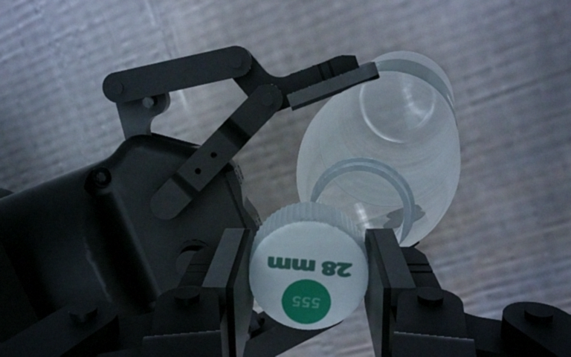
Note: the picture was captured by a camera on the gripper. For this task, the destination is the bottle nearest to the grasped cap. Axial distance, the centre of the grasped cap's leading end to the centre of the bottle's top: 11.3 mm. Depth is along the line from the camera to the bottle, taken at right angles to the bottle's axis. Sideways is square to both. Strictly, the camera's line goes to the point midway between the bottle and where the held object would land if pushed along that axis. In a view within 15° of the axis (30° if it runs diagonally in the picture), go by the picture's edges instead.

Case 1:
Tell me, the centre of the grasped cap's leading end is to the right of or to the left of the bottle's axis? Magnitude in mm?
left, 8.1 mm
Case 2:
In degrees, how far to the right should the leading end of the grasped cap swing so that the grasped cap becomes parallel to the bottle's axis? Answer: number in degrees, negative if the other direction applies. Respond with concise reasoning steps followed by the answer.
Leading end at [308, 255]
10 mm back along its center line: [308, 271]
If it were straight, that would be at [300, 270]
The difference has a component of 7.5 px to the right
At about 3.96 px/mm, that's 7.5 / 3.96 = 1.9 mm
Its tail end leans asin(1.9 / 10) = 11° that way, so its leading end points to the left
Answer: 11
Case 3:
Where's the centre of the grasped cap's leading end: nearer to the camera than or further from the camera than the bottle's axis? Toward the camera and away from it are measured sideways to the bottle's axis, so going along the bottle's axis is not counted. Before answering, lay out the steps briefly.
Leading end at [308, 255], bottle at [354, 227]
Gap along the axis ≈ 11.3 mm
Pushed straight on, it lands at [316, 240]
Its miss has a component of 28.2 px further from the camera
Scale that way ≈ 3.25 px/mm
Offset = 28.2 / 3.25 = 8.7 mm
Answer: further
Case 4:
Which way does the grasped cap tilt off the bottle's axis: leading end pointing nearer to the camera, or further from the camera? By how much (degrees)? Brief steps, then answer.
Leading end at [308, 255]
10 mm back along its center line: [308, 271]
If it were straight, that would be at [300, 270]
The difference has a component of 3.1 px nearer to the camera
At about 3.54 px/mm, that's 3.1 / 3.54 = 0.9 mm
Its tail end leans asin(0.9 / 10) = 5° that way, so its leading end points further from the camera
Answer: further, 5°
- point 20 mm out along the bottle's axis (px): [344, 254]
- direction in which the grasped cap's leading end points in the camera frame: [0.03, -0.26, 0.96]
